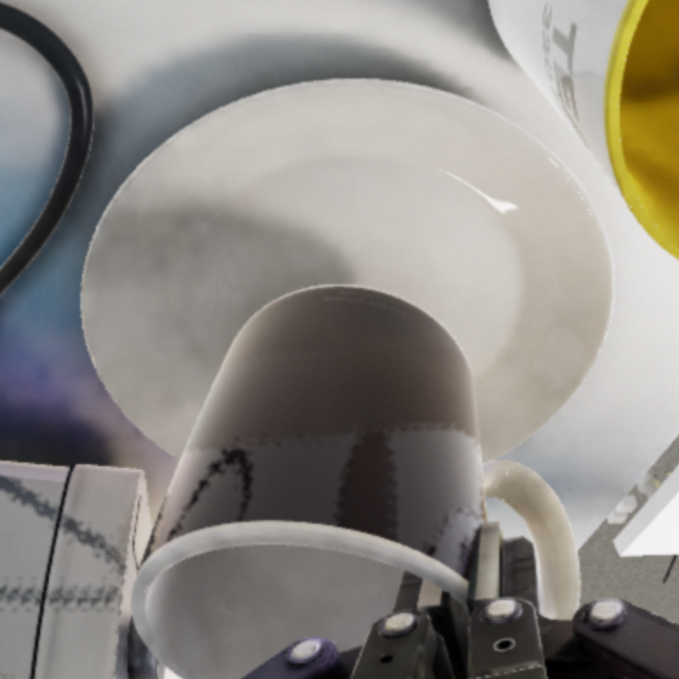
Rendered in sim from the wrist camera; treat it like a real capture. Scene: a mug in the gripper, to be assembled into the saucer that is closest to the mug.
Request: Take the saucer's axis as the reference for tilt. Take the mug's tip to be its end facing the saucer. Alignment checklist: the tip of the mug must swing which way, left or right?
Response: left
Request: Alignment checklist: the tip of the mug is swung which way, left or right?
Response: right
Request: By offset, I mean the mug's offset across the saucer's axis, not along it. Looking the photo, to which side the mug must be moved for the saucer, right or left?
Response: Right
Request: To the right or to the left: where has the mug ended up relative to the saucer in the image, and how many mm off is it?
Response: To the left, 2 mm
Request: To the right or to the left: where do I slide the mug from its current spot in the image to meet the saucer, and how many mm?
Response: To the right, 2 mm
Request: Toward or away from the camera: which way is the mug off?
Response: Away from the camera
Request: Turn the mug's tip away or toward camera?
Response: toward
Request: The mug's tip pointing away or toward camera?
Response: away
